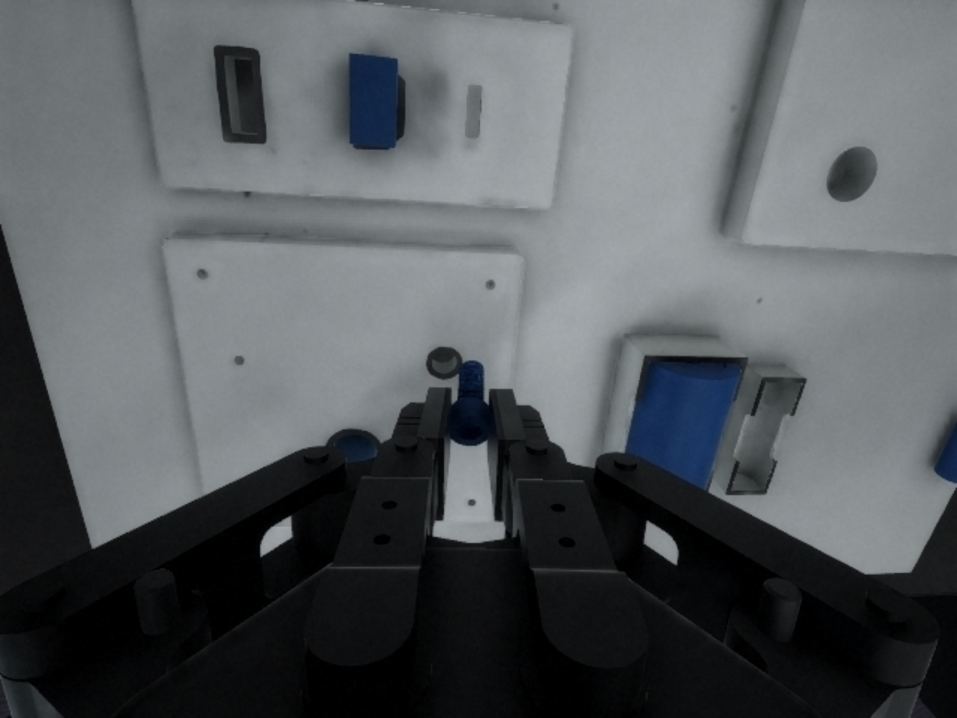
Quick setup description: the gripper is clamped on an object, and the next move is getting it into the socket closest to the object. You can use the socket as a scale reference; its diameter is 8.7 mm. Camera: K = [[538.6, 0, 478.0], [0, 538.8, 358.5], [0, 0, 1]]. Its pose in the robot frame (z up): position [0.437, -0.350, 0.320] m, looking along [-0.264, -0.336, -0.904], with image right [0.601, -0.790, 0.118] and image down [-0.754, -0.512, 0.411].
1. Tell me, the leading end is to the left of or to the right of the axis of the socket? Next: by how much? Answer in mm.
8.7 mm right

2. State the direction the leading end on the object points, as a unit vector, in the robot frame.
[0.27, 0.04, -0.96]

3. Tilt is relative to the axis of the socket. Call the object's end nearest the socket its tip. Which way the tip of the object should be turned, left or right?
It should be turned to the left.

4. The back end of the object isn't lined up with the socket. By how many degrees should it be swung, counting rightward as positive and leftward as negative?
+10°

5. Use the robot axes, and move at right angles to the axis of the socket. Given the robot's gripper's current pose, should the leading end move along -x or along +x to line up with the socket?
-x

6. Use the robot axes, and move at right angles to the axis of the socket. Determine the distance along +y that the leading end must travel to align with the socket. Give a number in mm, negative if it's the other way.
+5.0

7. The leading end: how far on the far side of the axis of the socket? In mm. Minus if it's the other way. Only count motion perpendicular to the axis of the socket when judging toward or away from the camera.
-1.3

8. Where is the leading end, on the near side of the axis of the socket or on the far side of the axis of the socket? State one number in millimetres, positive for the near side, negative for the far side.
+1.3

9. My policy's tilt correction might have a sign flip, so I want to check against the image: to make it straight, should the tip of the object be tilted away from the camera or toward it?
The tip should be tilted away from the camera.

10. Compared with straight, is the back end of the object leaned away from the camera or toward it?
Away from the camera

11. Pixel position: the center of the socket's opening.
(444, 363)

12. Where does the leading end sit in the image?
(471, 368)

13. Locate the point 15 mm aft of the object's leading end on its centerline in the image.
(470, 399)

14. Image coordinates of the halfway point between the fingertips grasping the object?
(469, 428)

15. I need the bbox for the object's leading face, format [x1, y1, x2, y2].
[459, 359, 483, 378]

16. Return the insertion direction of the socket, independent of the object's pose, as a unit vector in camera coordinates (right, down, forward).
[-0.12, -0.41, 0.90]

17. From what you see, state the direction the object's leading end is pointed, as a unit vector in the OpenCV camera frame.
[0.02, -0.62, 0.78]

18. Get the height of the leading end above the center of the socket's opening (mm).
11.3

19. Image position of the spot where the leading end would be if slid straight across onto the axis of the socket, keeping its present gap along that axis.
(446, 377)

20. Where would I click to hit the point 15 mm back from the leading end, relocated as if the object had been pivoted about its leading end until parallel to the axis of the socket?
(476, 389)

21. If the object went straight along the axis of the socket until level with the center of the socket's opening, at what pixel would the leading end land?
(468, 355)

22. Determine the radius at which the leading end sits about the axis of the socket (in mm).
8.8
